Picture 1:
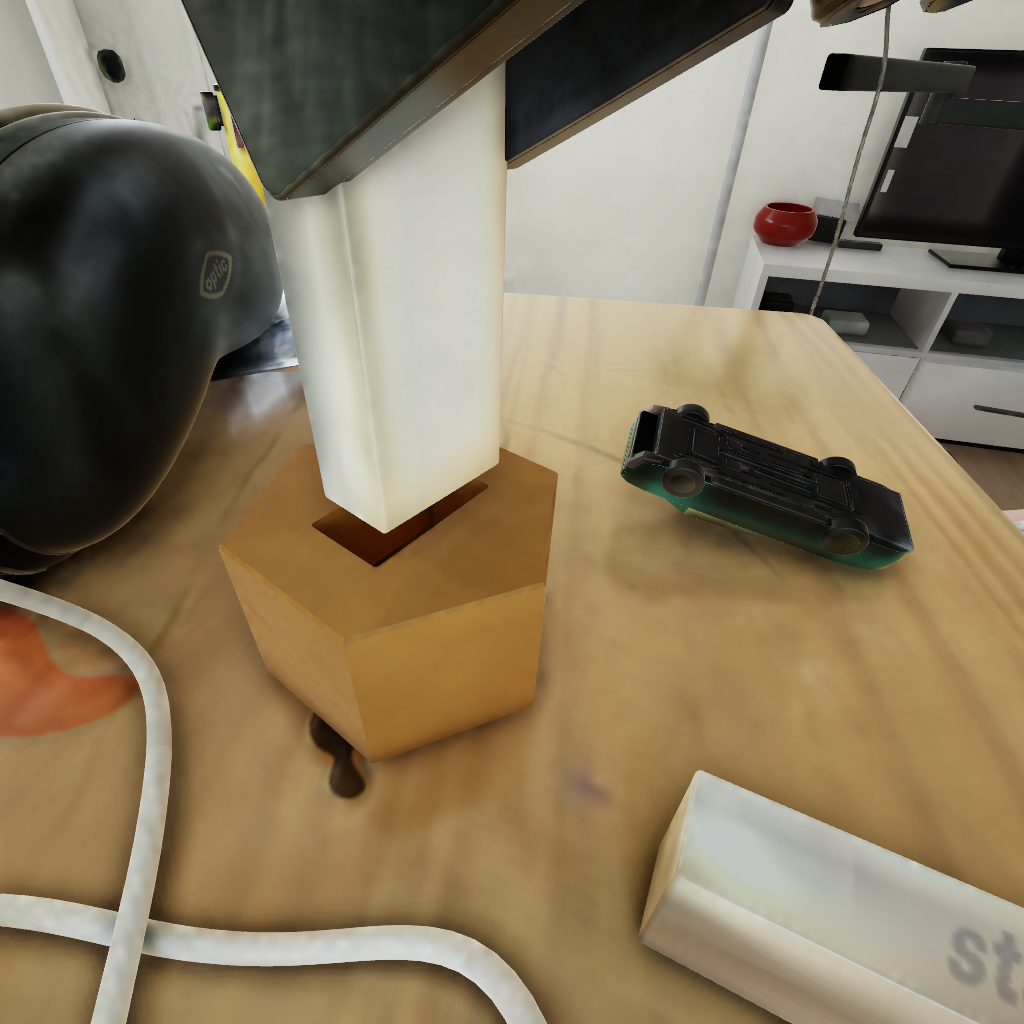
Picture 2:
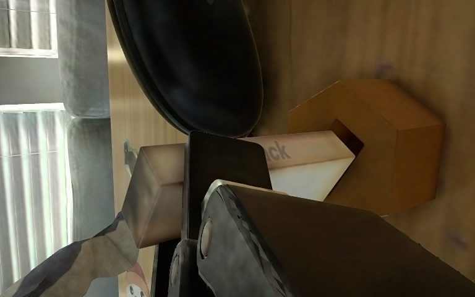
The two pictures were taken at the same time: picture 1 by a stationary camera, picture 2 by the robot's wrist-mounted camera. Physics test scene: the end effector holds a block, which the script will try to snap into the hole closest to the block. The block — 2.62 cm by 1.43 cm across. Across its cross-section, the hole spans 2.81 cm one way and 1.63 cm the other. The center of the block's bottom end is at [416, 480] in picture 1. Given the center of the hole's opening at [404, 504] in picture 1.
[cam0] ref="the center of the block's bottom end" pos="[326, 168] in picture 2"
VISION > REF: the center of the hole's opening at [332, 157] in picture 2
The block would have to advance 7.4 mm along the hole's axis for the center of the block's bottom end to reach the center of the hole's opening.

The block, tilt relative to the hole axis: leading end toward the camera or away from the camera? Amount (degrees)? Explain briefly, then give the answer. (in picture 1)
Leading end at [416, 480]
30 mm back along its center line: [402, 293]
If it were straight, that would be at [400, 295]
The difference has a component of 1.8 px away from the camera
At about 2.48 px/mm, that's 1.8 / 2.48 = 0.7 mm
Its back end leans asin(0.7 / 30) = 1° that way, so its leading end points toward the camera
So: Toward, 1 degree
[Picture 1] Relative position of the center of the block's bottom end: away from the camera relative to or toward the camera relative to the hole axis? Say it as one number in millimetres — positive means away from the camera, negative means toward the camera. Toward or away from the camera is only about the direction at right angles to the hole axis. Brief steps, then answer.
Picture 1: leading end at [416, 480], hole at [404, 504]
Picture 2: leading end at [326, 168], hole at [332, 157]
Let g be the gap along the axis, d the offset away from picture 1's camera, and s the offset to the right in picture 1
s ≈ 2.5 mm
In picture 1 it looks 3.8 mm out along the axis: 0.79 g + 0.61 d - 0.01 s = 3.8
In picture 2 it looks 3.4 mm across the axis (down is positive): -1.0 d + 0.03 s = 3.4
Solving: g = 7.4 mm, d = -3.3 mm
So: -3.3
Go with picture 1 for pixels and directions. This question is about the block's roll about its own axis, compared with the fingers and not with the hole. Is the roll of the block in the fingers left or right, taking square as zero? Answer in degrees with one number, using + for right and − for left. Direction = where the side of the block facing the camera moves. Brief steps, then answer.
Across its leading end, its midline runs from [353, 516] to [470, 449]
Square in the fingers, that would run from [353, 516] to [469, 449]
So it's rolled about 0°
So: 0
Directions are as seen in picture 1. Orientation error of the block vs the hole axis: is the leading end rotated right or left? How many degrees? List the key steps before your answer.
Leading end at [416, 480]
30 mm back along its center line: [402, 293]
If it were straight, that would be at [400, 295]
The difference has a component of 1.6 px right
At about 7.65 px/mm, that's 1.6 / 7.65 = 0.2 mm
Its back end leans asin(0.2 / 30) = 0° that way
So: 0 degrees
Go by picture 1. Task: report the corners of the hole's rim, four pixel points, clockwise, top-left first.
[309, 525], [426, 455], [490, 486], [375, 568]
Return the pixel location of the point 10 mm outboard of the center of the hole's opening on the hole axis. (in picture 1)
[399, 457]
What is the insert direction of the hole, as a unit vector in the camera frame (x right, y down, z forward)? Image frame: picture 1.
[-0.04, 0.78, 0.63]
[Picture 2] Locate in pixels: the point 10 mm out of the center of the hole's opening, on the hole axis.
[315, 161]
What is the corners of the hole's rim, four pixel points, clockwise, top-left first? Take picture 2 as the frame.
[335, 117], [364, 144], [329, 197], [304, 169]
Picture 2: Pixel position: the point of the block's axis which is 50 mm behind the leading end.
[217, 186]
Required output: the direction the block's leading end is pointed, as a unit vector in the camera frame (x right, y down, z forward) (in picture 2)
[0.80, -0.08, 0.60]
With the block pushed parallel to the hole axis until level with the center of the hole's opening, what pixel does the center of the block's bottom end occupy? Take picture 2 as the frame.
[338, 165]
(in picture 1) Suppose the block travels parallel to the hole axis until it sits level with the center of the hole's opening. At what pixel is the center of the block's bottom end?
[419, 514]
